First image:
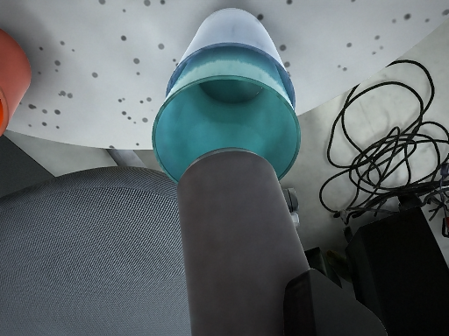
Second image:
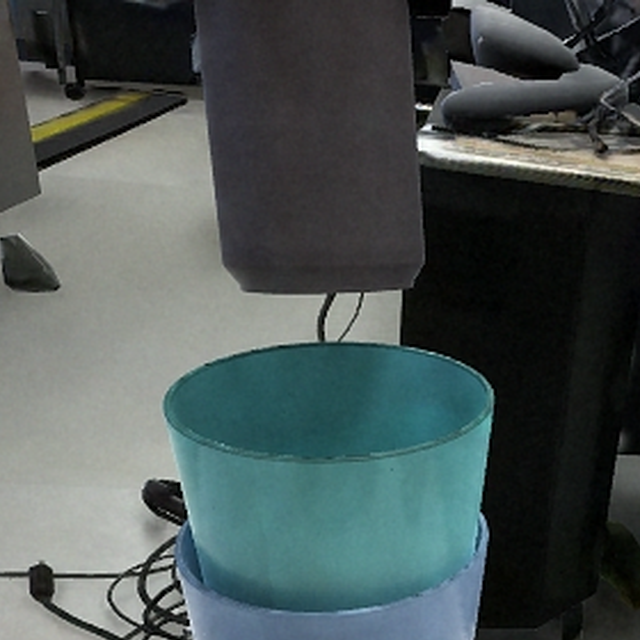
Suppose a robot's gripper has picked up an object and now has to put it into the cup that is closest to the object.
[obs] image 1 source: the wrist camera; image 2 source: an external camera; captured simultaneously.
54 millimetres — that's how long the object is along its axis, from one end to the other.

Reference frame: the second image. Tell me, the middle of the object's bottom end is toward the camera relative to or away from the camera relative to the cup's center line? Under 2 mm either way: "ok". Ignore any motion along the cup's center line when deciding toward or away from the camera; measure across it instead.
ok
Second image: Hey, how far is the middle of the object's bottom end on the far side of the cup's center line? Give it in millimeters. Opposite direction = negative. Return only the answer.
-0.4
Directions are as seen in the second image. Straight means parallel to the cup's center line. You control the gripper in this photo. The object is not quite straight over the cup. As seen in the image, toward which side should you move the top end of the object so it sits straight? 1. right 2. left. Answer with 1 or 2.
1
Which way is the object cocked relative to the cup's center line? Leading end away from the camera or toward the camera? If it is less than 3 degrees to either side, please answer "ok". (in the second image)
toward
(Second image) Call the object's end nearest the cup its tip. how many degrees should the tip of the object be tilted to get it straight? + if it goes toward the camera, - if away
-14°
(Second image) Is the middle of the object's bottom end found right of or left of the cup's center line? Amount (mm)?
left, 0.4 mm
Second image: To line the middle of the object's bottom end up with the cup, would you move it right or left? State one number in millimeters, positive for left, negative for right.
-0.4
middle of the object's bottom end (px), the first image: (224, 177)
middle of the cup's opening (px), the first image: (226, 145)
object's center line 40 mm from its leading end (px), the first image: (257, 318)
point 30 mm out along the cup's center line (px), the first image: (223, 210)
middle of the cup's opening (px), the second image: (336, 394)
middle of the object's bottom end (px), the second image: (329, 288)
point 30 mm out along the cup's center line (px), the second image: (328, 200)
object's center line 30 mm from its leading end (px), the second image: (310, 73)
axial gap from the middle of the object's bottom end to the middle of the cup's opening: 17.2 mm
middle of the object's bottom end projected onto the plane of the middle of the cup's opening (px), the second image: (334, 395)
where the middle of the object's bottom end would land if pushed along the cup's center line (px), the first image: (226, 143)
